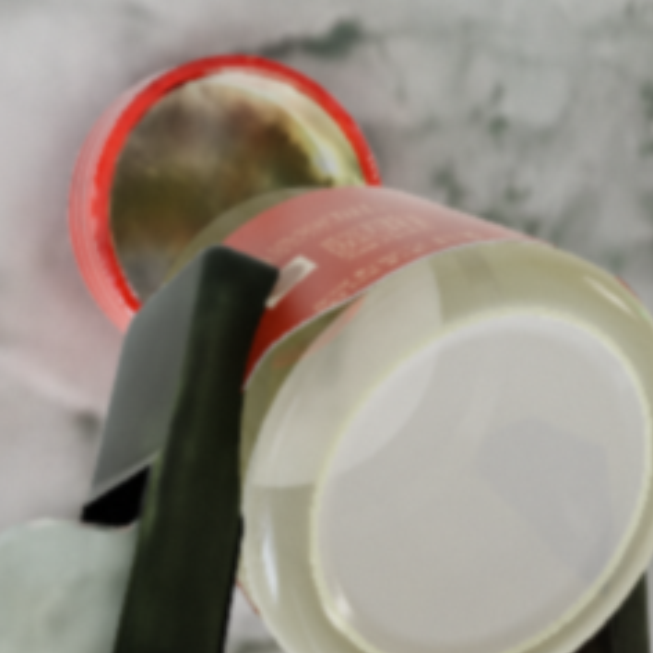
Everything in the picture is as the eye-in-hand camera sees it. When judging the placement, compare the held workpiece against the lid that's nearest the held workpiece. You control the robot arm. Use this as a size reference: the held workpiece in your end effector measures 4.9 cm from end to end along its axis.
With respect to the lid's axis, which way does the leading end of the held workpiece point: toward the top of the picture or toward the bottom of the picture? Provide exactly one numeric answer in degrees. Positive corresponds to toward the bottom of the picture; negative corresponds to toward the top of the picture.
-12

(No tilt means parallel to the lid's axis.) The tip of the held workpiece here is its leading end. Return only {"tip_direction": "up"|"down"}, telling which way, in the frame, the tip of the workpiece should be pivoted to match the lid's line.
{"tip_direction": "down"}

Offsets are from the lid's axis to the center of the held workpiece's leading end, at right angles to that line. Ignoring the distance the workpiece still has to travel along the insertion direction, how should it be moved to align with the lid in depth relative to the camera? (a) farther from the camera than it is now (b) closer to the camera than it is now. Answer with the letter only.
b

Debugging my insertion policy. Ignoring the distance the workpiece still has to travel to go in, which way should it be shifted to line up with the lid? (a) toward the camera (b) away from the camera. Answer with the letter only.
a

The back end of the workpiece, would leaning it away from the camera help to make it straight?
Yes

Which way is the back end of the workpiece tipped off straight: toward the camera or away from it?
The back end is tipped toward the camera.

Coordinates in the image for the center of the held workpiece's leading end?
[303, 342]

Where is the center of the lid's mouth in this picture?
[253, 216]

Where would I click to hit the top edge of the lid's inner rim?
[257, 67]

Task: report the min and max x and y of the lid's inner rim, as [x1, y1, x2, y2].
[107, 66, 377, 361]

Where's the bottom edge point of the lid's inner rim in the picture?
[248, 362]

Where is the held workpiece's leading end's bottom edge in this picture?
[286, 486]

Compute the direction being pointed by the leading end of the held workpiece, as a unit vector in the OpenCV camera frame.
[-0.43, -0.29, 0.86]

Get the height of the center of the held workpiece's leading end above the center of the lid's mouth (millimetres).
13.5

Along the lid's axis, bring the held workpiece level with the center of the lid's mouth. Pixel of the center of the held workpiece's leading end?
[259, 335]
